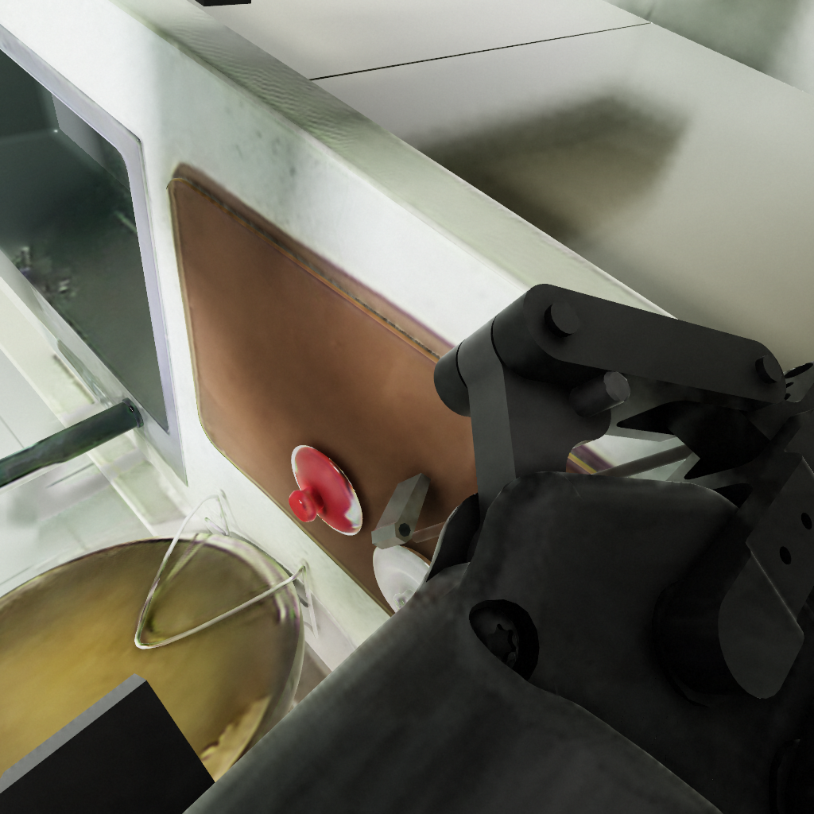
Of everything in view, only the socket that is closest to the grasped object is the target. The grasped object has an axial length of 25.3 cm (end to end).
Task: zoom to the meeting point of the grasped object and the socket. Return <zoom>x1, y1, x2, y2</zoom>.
<zoom>360, 480, 460, 580</zoom>
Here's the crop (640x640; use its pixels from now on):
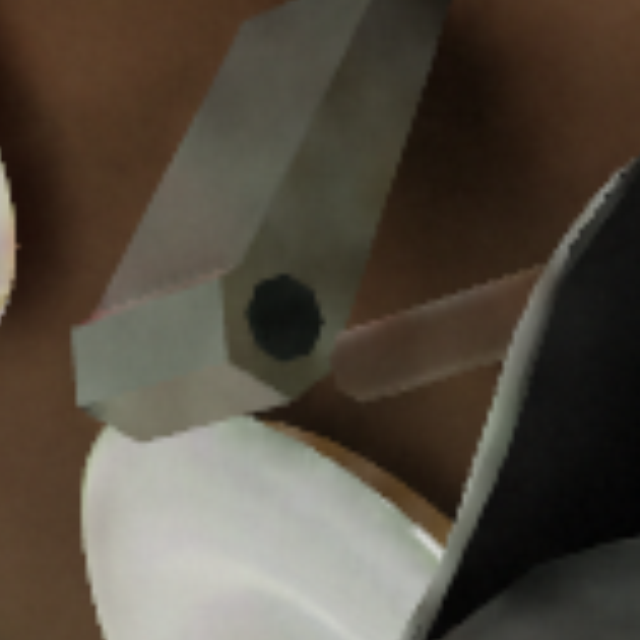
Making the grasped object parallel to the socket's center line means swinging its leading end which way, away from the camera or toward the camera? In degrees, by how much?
toward, 0.3°
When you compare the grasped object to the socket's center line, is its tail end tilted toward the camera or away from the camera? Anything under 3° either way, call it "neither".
neither
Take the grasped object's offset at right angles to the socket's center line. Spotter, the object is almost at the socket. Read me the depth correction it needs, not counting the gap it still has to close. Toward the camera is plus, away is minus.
-4.9 mm
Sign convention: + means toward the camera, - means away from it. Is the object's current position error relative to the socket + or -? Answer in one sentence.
The error is +.
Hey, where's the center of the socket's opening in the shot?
(284, 318)
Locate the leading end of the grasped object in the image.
(351, 367)
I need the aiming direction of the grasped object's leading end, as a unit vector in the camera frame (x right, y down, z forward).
[-0.48, 0.34, 0.81]
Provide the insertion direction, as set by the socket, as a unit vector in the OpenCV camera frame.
[-0.48, 0.32, 0.81]
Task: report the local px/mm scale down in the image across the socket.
11.4
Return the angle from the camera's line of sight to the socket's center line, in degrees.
30.2°
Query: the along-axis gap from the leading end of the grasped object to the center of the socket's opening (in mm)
16.8 mm
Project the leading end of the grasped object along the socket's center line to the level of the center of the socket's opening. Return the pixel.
(256, 394)
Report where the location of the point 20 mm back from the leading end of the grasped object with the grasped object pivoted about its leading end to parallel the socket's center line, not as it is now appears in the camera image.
(474, 331)
